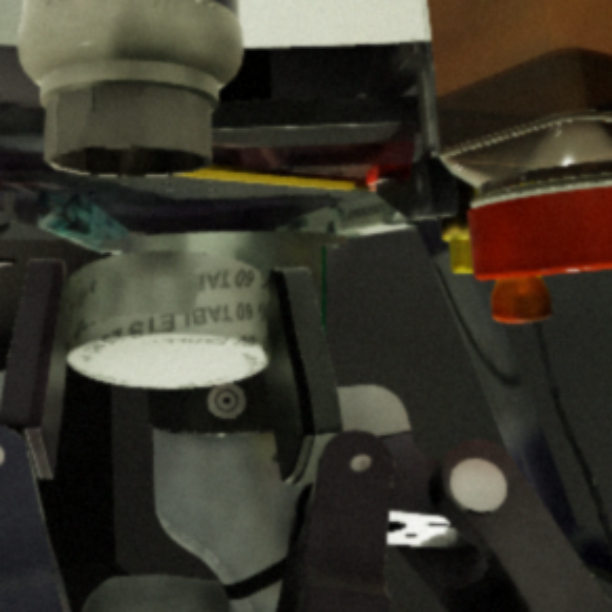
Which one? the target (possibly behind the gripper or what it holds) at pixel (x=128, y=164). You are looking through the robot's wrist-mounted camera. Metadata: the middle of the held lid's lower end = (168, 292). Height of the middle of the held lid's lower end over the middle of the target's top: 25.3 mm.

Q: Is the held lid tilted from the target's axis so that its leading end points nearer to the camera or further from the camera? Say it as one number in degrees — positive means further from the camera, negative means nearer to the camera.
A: 22
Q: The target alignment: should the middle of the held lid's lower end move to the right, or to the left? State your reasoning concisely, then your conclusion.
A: Leading end at (168, 292), target at (128, 164)
Gap along the axis ≈ 25.3 mm
Pushed straight on, it lands at (167, 164)
Its miss has a component of 38.9 px to the right
Scale that way ≈ 5.01 px/mm
Offset = 38.9 / 5.01 = 7.8 mm
Answer: left
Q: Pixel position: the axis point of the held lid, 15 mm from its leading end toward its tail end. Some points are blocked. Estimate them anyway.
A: (168, 365)
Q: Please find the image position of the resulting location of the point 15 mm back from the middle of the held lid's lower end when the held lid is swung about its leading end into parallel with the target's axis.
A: (168, 367)
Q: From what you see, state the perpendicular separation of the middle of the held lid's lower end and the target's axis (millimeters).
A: 7.8 mm
